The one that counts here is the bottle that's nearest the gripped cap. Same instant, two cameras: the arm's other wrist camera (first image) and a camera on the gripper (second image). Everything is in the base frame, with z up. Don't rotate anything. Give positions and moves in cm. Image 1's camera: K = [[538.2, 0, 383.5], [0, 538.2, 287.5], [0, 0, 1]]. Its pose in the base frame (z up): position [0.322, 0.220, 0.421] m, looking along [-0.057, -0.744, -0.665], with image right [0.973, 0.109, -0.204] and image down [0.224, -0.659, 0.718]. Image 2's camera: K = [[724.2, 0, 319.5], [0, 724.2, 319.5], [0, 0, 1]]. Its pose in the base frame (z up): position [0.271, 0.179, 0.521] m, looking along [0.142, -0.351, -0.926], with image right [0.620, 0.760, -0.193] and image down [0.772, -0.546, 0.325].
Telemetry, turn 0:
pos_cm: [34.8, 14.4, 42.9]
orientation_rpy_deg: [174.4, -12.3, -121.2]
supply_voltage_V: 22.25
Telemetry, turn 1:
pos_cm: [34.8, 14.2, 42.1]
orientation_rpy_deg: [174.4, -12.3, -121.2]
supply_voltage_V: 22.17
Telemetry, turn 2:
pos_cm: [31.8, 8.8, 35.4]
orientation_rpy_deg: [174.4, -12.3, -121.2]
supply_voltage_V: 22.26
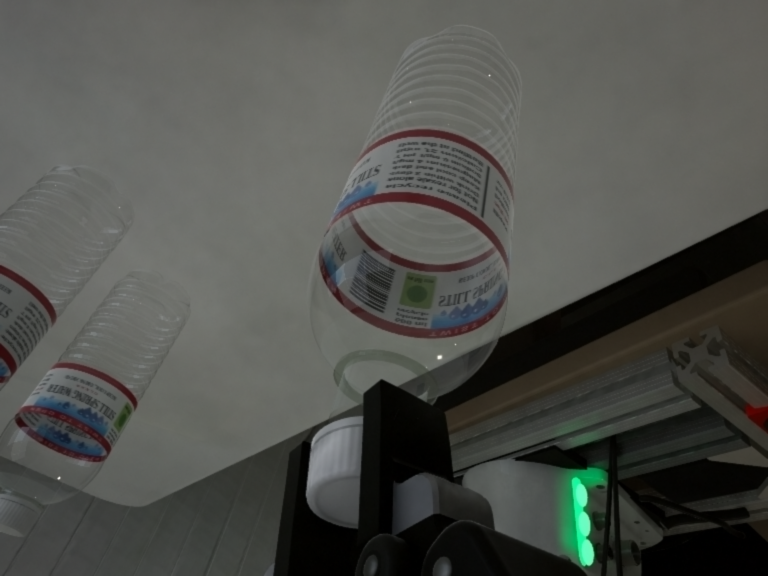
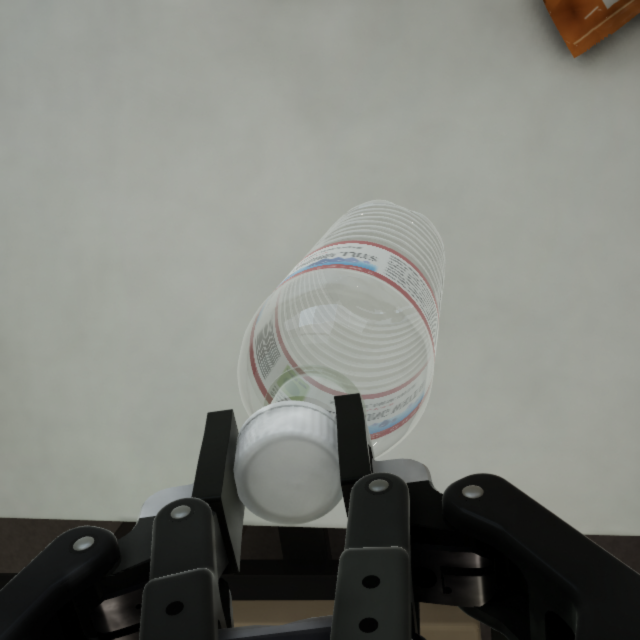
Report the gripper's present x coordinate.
31.8

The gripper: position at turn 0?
[34.8, 14.4, 42.9]
